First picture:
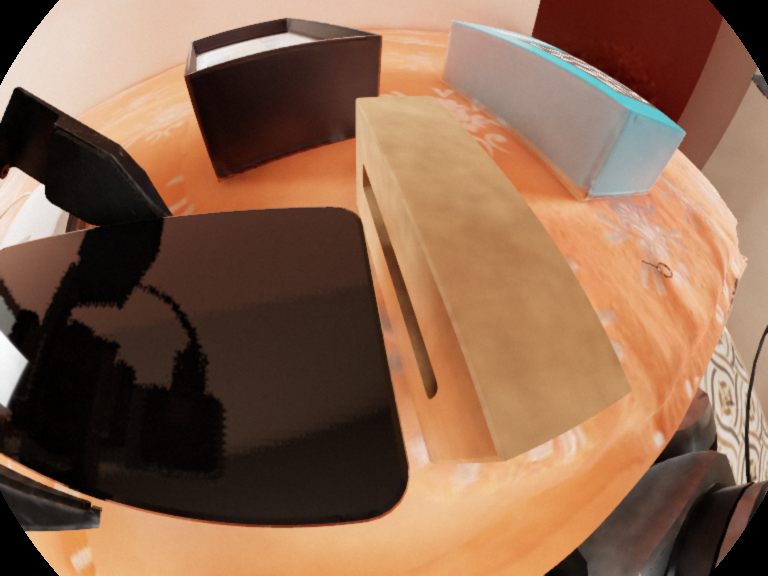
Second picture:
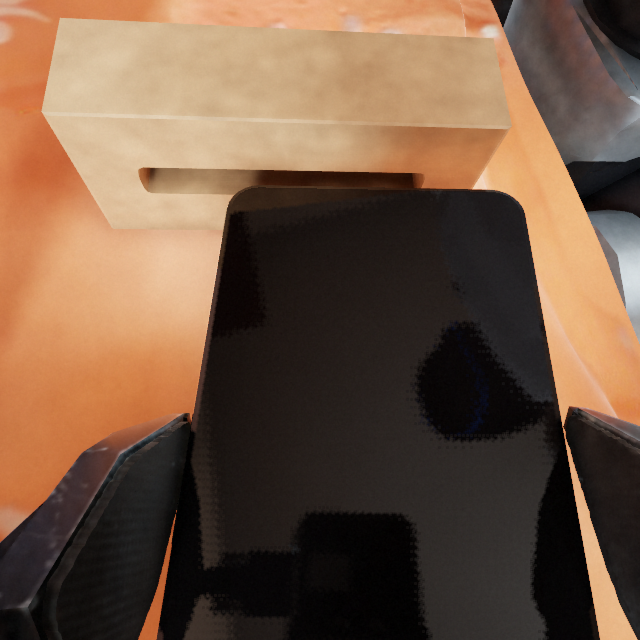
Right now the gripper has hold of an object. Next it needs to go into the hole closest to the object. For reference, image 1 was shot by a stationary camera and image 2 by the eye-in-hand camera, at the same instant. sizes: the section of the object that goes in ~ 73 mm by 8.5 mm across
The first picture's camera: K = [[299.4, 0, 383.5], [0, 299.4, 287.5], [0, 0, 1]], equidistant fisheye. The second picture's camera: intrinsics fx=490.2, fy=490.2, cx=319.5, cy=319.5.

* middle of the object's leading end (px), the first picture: [380, 325]
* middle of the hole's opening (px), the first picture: [389, 256]
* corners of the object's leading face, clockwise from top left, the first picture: [363, 211], [418, 493], [407, 494], [360, 234]
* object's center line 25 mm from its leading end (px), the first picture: [256, 331]
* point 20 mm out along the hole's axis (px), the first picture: [314, 269]
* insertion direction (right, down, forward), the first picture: [0.97, -0.17, 0.17]
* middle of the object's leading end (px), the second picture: [373, 195]
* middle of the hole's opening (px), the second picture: [285, 183]
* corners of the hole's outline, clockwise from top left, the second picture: [134, 167], [427, 173], [416, 197], [146, 193]
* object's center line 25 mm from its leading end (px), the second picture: [373, 279]
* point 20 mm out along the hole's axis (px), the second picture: [286, 249]
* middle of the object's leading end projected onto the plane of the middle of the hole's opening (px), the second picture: [370, 168]
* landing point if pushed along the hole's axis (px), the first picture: [418, 317]
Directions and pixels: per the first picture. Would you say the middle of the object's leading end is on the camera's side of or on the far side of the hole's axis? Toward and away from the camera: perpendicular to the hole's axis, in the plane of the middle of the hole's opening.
camera's side
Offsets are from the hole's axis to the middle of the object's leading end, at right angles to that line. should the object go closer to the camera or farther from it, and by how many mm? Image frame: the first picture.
farther from the camera, 17.8 mm
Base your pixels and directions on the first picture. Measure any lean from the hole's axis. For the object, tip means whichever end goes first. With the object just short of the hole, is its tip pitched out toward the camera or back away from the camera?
Back away from the camera
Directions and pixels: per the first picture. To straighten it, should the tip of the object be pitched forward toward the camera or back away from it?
The tip should be pitched forward toward the camera.
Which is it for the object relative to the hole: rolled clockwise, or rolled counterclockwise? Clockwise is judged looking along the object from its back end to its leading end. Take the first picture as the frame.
counterclockwise
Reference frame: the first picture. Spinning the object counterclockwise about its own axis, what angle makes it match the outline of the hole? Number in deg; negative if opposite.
-6.1
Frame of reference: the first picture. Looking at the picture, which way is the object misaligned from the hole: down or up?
Down
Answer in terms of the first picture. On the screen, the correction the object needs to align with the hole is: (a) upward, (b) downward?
(a) upward
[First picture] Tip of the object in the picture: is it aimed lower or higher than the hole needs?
lower
